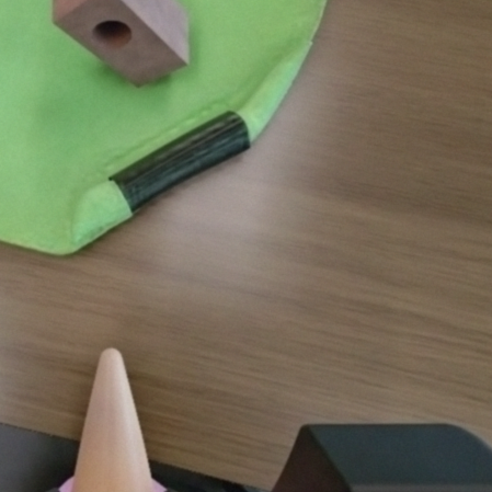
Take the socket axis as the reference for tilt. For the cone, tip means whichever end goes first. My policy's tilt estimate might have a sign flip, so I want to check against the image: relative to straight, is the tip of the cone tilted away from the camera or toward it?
The tip is tilted toward the camera.

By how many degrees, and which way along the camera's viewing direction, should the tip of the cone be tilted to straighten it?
23° away from the camera

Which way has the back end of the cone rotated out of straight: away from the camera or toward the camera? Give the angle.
Away from the camera, 23°

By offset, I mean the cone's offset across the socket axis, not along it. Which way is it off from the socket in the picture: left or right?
Right
